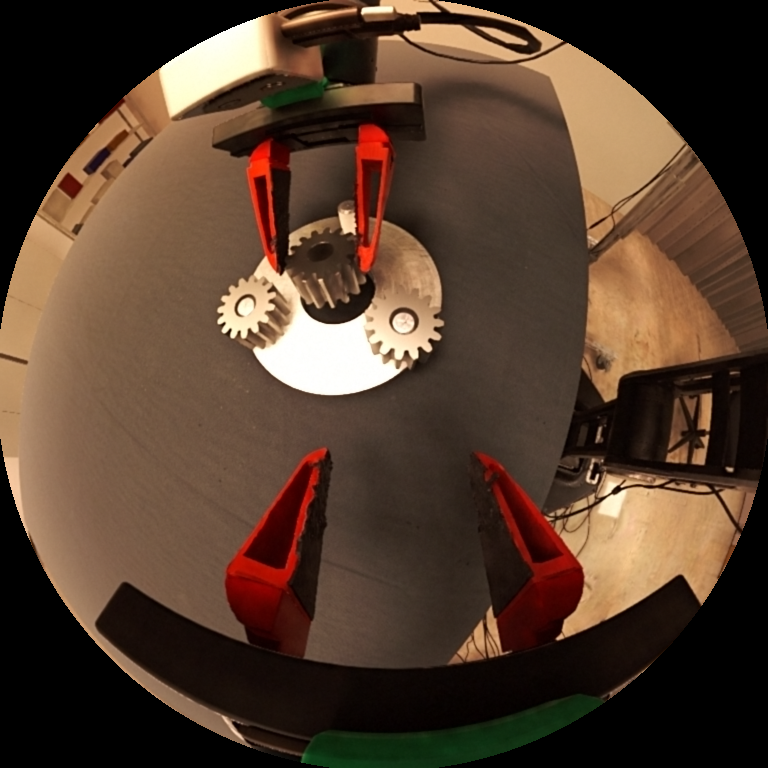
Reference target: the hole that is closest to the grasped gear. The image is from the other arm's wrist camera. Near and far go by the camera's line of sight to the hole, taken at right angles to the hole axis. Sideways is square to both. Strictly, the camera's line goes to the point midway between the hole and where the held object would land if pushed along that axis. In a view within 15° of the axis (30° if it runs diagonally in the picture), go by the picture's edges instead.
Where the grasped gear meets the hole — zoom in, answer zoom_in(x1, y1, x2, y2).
zoom_in(270, 220, 400, 350)
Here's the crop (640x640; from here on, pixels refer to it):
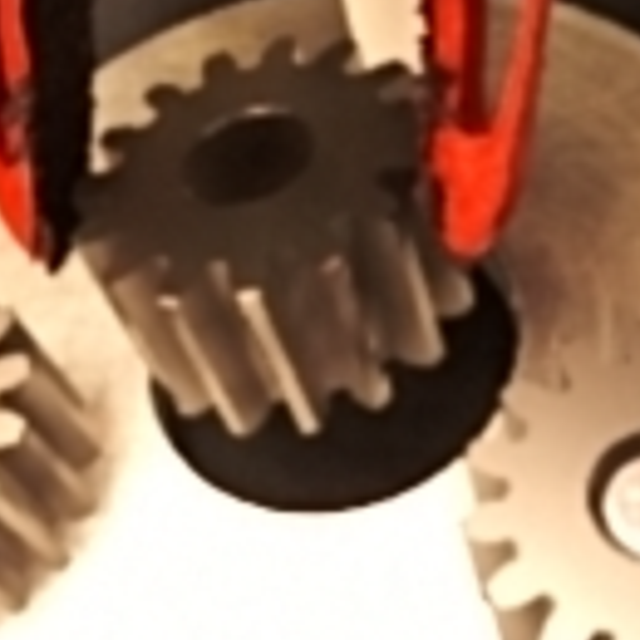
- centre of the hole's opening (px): (329, 343)
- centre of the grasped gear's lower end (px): (305, 297)
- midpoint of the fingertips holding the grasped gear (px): (266, 222)
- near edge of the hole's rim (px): (392, 502)
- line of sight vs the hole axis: 30.8°
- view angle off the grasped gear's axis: 42.9°
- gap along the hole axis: 14 mm
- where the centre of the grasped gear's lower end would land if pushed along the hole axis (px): (326, 350)
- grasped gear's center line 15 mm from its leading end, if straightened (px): (279, 232)

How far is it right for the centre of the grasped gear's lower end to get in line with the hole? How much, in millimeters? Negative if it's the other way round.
1

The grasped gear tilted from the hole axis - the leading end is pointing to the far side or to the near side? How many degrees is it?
9.9° to the near side

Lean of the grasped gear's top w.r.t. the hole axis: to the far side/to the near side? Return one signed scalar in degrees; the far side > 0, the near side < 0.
9.9

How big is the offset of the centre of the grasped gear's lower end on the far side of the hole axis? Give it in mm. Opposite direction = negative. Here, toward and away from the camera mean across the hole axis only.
-1
